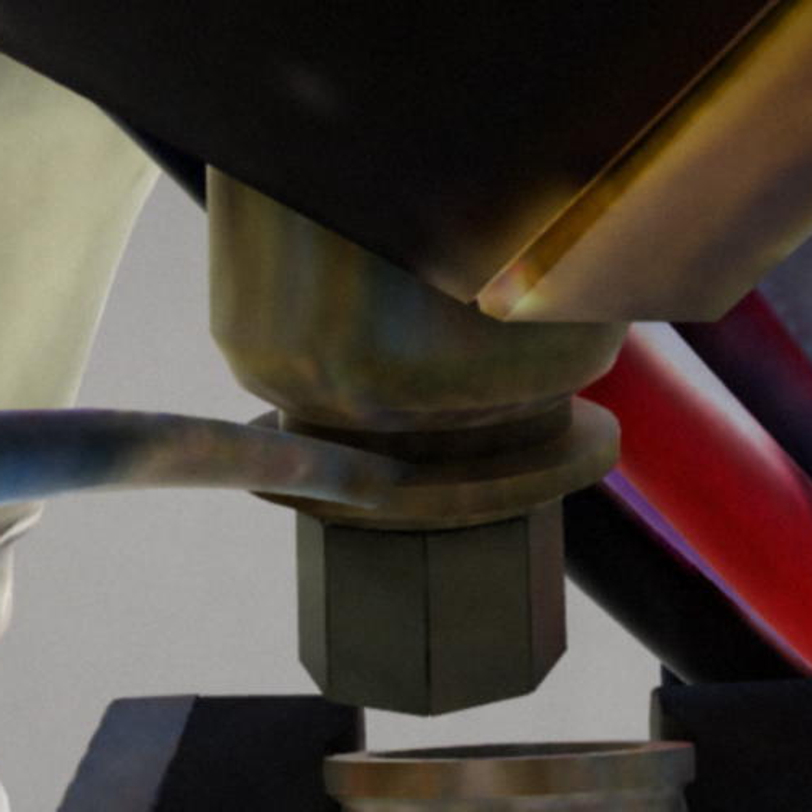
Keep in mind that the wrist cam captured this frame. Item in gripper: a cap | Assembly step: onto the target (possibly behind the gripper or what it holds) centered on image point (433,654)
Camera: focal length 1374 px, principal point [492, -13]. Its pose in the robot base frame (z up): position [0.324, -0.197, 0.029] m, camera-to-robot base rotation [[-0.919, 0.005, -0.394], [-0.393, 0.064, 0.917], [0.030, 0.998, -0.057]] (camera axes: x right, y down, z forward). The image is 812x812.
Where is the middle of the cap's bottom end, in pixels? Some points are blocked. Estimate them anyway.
[508, 750]
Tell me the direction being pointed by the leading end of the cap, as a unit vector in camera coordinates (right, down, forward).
[-0.03, -0.89, 0.45]
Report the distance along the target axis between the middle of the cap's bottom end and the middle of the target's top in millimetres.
6 mm
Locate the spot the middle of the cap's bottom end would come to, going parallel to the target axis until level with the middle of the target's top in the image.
[505, 630]
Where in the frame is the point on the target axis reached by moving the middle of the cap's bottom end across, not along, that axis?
[436, 778]
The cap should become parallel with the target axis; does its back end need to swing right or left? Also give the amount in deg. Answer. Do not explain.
0°
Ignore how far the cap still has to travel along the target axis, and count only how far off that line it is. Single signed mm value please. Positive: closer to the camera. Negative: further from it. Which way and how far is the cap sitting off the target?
-3
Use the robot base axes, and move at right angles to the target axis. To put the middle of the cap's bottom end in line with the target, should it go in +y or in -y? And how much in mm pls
-y, 1 mm
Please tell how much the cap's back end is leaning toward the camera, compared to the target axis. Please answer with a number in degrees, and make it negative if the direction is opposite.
+23
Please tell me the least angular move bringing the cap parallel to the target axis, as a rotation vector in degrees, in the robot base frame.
[-22, -9, 0]
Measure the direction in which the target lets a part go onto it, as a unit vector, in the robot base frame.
[0.00, 0.00, -1.00]
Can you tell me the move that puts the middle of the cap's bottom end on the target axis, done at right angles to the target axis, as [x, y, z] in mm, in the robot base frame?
[4.5, -1.0, 0.0]
